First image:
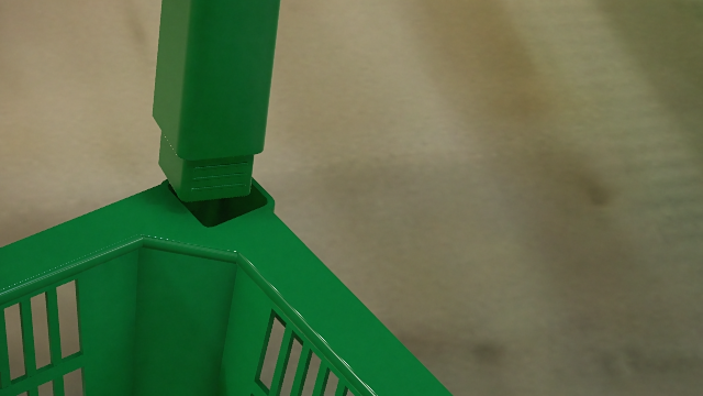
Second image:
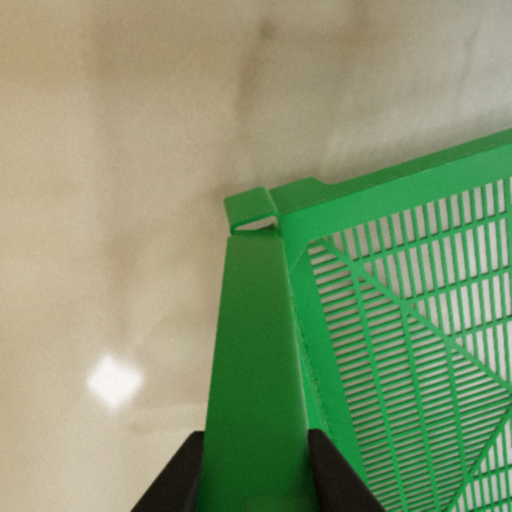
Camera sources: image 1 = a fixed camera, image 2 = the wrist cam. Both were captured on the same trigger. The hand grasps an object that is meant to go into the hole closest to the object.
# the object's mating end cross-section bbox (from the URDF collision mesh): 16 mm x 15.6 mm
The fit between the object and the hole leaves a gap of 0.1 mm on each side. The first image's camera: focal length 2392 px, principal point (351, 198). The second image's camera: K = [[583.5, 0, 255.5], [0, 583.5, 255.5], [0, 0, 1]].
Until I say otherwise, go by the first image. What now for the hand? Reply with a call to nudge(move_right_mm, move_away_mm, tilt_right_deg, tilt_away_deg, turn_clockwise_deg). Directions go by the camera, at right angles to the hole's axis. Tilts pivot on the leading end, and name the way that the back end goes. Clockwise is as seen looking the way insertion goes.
nudge(2.9, -1.1, -2, -10, -15)

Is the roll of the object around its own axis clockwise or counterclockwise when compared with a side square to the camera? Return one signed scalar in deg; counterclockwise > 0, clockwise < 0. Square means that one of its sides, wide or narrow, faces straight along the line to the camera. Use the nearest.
22
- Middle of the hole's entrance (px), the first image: (217, 193)
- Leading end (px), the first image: (205, 180)
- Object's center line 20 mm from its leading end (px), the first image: (213, 97)
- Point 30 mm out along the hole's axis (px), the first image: (225, 82)
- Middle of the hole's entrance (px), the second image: (260, 240)
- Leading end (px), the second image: (256, 250)
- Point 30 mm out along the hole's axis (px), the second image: (276, 281)
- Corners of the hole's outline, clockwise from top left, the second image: (233, 228), (276, 214), (287, 252), (245, 266)
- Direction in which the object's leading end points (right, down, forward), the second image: [0.00, -0.38, 0.92]
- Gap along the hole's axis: 2.5 mm
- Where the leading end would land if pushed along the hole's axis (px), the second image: (255, 246)
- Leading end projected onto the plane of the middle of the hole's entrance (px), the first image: (204, 189)

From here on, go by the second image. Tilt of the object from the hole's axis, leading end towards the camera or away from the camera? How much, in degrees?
8 deg away

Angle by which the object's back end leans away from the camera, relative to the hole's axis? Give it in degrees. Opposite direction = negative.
-8

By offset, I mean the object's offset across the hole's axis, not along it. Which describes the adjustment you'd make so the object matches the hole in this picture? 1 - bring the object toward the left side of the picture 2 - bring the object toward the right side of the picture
2
